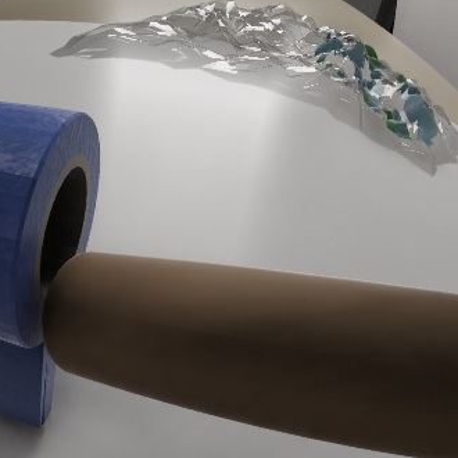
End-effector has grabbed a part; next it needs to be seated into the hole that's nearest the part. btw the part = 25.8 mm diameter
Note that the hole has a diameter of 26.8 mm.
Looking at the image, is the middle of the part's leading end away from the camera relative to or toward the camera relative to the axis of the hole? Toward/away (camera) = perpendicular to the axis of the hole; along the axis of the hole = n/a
away
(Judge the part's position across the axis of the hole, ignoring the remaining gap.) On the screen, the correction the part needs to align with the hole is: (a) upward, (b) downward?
(a) upward
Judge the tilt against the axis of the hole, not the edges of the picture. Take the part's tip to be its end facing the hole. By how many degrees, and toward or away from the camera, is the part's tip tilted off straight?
26 degrees, away from the camera.
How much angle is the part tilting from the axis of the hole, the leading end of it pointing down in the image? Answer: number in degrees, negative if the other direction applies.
5
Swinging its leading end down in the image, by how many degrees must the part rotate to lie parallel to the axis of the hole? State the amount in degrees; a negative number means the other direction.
-5
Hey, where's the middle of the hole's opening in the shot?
(66, 232)
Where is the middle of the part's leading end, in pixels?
(77, 311)
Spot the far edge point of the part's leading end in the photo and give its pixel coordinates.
(110, 313)
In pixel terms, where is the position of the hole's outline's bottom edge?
(48, 298)
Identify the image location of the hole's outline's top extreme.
(83, 169)
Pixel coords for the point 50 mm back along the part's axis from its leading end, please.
(327, 358)
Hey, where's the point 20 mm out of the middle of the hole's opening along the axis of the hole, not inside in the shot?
(164, 257)
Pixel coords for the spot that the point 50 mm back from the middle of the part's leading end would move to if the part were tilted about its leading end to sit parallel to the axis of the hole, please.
(301, 369)
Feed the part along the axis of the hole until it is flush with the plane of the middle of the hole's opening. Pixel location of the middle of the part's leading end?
(54, 304)
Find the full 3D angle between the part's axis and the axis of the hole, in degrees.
27°
